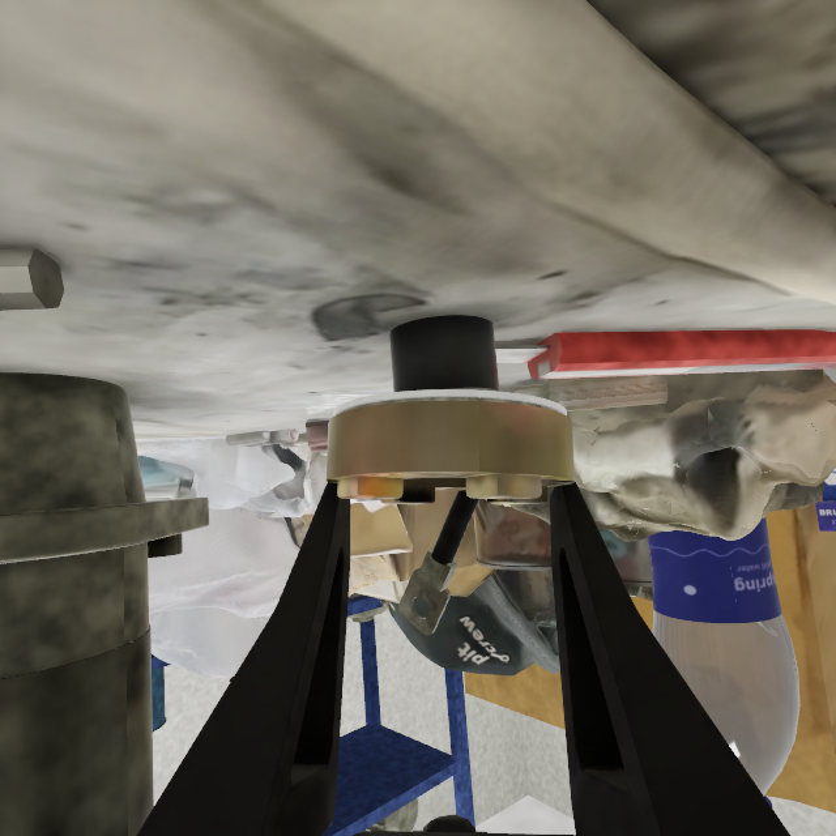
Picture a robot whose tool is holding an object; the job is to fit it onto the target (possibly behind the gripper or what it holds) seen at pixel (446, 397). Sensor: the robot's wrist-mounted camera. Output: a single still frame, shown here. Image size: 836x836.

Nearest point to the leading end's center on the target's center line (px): x=448, y=421
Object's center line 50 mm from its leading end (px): x=449, y=650
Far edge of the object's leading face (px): x=449, y=435

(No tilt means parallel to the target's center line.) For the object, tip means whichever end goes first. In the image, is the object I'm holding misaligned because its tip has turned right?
Yes

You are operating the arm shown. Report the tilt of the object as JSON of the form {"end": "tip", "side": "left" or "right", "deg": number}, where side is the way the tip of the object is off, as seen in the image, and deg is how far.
{"end": "tip", "side": "right", "deg": 5}
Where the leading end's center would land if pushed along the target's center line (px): x=446, y=391

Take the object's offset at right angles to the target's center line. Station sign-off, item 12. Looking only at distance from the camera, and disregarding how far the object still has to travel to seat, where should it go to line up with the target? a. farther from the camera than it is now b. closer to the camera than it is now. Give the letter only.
a

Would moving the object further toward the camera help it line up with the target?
No
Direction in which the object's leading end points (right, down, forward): [0.01, -0.98, 0.19]
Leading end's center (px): x=448, y=416

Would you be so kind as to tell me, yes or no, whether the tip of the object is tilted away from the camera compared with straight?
Yes

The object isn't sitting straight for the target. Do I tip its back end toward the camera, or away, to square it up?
Away
